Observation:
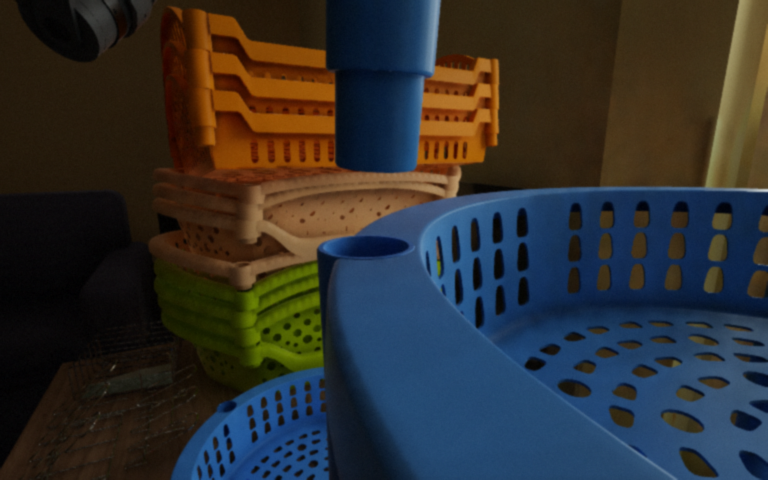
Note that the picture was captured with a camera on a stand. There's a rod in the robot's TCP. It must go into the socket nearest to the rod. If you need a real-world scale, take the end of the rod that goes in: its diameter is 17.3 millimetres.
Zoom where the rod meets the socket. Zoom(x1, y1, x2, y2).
zoom(140, 0, 580, 440)
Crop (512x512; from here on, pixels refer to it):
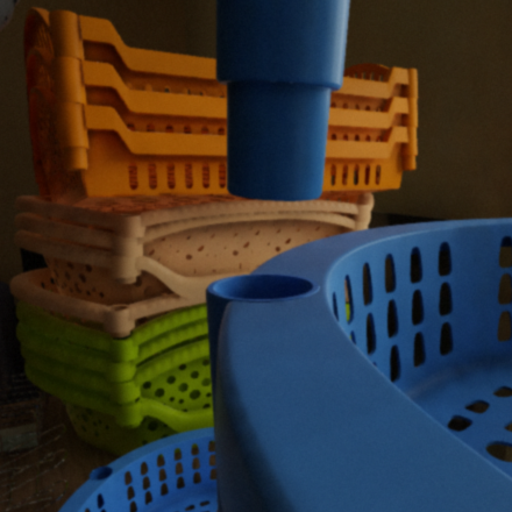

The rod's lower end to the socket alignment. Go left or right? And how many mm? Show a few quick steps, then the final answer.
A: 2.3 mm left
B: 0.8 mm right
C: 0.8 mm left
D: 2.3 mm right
Lower end at (274, 193), socket at (263, 285)
Gap along the axis ≈ 18.4 mm
Pushed straight in, it lands at (275, 291)
Its miss has a component of 11.6 px right
Scale that way ≈ 5.12 px/mm
Offset = 11.6 / 5.12 = 2.3 mm
So: A

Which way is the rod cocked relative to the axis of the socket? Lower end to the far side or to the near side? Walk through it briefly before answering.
Lower end at (274, 193)
20 mm back along its center line: (279, 73)
If it were straight, that would be at (273, 75)
The difference has a component of 2.1 px to the near side
At about 1.18 px/mm, that's 2.1 / 1.18 = 1.8 mm
Its tail end leans asin(1.8 / 20) = 5° that way, so its lower end points to the far side
So: Far side

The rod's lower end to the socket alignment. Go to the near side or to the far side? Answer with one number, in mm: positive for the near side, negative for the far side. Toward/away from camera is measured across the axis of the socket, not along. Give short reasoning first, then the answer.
Lower end at (274, 193), socket at (263, 285)
Gap along the axis ≈ 18.4 mm
Pushed straight in, it lands at (275, 291)
Its miss has a component of 6.1 px to the near side
Scale that way ≈ 1.28 px/mm
Offset = 6.1 / 1.28 = 4.8 mm
So: -4.8

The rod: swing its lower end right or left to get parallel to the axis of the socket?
Right

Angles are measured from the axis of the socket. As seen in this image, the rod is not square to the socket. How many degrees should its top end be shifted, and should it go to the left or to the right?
3 degrees, to the left

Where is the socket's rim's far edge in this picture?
(263, 274)

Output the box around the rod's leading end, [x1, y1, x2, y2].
[226, 187, 321, 201]

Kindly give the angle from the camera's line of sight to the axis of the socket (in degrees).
76°

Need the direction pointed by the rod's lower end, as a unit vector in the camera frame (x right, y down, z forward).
[-0.05, 0.95, 0.31]

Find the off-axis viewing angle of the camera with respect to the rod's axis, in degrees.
82°

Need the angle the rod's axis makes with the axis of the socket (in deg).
6°

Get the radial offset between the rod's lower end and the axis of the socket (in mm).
5.3 mm
